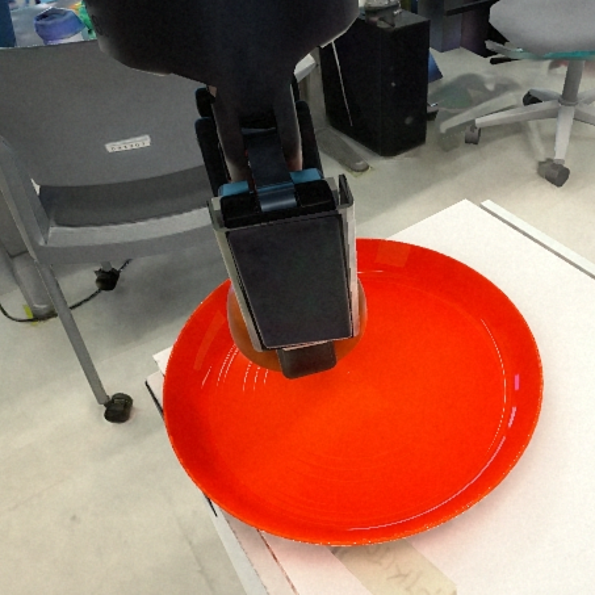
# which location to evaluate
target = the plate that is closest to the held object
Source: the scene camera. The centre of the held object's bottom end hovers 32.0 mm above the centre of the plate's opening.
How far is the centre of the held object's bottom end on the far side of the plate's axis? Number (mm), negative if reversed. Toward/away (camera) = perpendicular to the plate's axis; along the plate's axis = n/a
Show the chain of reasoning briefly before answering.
Lower end at (298, 320), plate at (354, 356)
Gap along the axis ≈ 32.0 mm
Pushed straight in, it lands at (306, 366)
Its miss has a component of 3.3 px to the near side
Scale that way ≈ 1.59 px/mm
Offset = 3.3 / 1.59 = 2.1 mm
=> -2.1

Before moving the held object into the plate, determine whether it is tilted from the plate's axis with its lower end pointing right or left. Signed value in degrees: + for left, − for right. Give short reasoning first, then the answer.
Lower end at (298, 320)
10 mm back along its center line: (297, 305)
If it were straight, that would be at (295, 305)
The difference has a component of 1.5 px right
At about 2.31 px/mm, that's 1.5 / 2.31 = 0.6 mm
Its tail end leans asin(0.6 / 10) = 3° that way, so its lower end points left
=> 3

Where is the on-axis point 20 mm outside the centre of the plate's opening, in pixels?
(352, 328)
